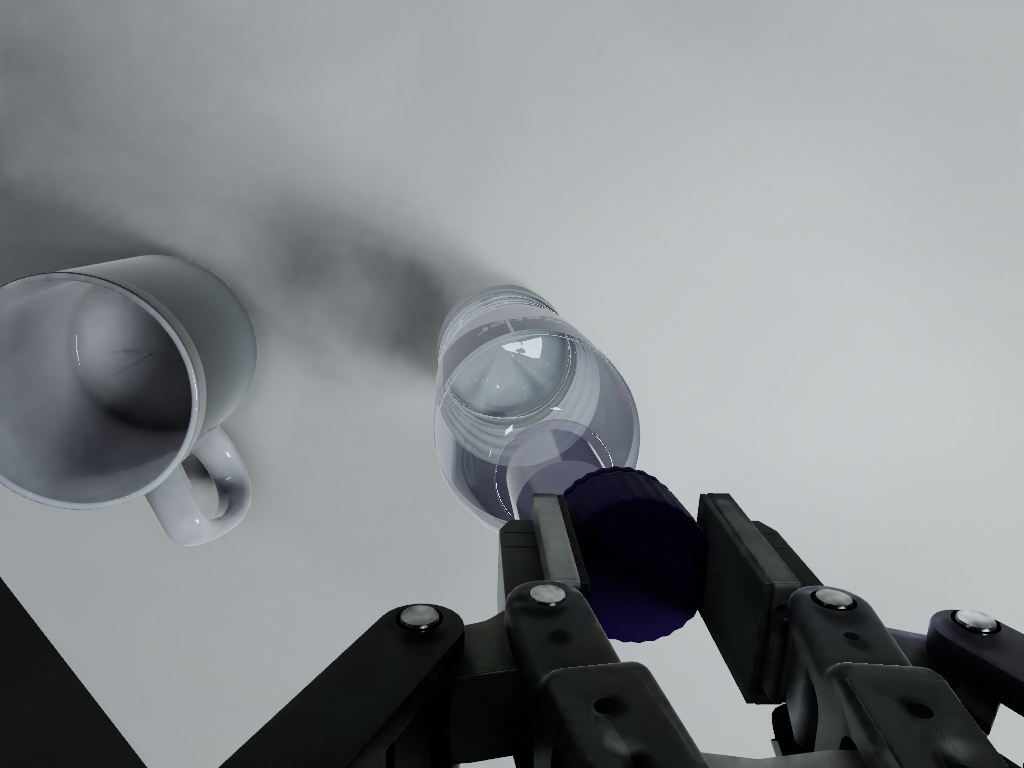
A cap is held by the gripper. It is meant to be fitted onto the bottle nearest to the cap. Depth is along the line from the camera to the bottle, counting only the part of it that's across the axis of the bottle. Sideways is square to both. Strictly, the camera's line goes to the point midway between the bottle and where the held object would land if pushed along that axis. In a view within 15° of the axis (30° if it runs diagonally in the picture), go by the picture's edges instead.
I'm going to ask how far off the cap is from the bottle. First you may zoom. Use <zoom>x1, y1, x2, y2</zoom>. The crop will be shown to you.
<zoom>400, 360, 730, 690</zoom>
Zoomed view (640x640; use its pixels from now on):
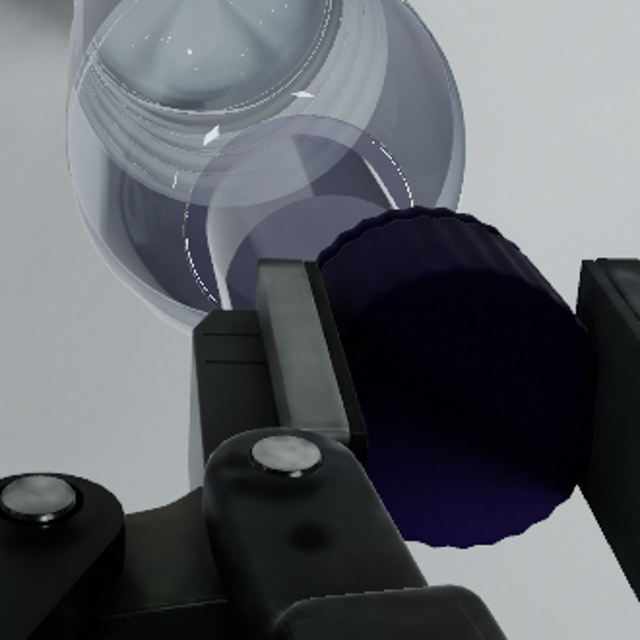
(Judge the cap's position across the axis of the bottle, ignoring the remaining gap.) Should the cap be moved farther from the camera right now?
No
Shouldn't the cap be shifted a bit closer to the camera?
Yes
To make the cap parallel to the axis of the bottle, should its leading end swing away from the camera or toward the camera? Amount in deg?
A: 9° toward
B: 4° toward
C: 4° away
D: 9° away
B
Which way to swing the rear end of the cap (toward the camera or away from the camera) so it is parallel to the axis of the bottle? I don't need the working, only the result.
away
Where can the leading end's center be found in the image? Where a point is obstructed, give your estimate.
(417, 330)
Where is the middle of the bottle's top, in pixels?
(301, 230)
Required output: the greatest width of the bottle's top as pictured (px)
237
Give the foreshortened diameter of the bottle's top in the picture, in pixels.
221
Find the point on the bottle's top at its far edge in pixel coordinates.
(348, 329)
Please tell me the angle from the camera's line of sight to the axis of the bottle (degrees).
21
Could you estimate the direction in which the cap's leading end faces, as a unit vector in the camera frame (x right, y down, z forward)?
[-0.06, -0.15, 0.99]
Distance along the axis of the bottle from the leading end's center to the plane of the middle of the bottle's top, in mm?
30.5 mm
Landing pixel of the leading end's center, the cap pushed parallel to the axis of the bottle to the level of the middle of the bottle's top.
(369, 240)
